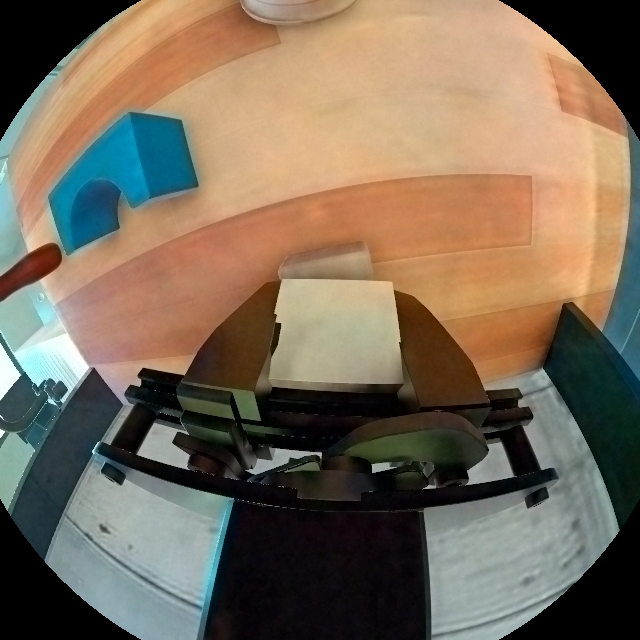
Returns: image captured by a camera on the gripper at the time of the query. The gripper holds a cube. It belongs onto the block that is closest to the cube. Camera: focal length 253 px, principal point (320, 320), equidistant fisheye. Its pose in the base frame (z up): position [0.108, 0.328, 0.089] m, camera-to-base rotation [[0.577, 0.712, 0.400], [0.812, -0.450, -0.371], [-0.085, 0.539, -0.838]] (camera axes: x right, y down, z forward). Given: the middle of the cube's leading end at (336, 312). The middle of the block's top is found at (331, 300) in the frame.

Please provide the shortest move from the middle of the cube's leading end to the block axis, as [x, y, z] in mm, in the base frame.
[-1.4, -1.5, 0.0]
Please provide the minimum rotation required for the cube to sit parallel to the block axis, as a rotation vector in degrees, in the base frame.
[-12, -18, 0]
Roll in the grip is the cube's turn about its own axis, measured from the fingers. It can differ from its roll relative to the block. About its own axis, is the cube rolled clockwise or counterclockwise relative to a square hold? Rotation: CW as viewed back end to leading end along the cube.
Counterclockwise
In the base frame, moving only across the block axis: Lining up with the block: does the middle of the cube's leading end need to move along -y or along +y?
-y
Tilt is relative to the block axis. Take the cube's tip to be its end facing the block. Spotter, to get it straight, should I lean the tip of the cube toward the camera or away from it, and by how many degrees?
Away from the camera, 21°
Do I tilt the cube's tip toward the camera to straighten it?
No.
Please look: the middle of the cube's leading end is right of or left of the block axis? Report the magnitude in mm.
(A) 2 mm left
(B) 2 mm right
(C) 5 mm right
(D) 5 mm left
B
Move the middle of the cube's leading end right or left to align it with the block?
Left
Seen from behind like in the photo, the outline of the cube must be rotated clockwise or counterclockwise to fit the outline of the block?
counterclockwise
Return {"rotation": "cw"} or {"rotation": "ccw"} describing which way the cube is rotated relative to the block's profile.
{"rotation": "cw"}
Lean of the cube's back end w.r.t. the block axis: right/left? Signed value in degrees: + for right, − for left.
1
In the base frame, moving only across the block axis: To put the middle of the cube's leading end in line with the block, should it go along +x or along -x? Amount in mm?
-x, 1 mm
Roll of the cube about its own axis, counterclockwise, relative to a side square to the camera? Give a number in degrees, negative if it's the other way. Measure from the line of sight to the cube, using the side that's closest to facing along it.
1
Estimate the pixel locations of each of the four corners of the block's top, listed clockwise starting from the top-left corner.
(275, 268), (369, 250), (381, 329), (299, 341)
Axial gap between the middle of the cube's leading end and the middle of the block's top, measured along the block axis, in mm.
7 mm
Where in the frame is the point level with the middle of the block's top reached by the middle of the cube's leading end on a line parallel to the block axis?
(337, 301)
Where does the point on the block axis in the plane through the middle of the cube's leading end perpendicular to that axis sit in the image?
(330, 311)
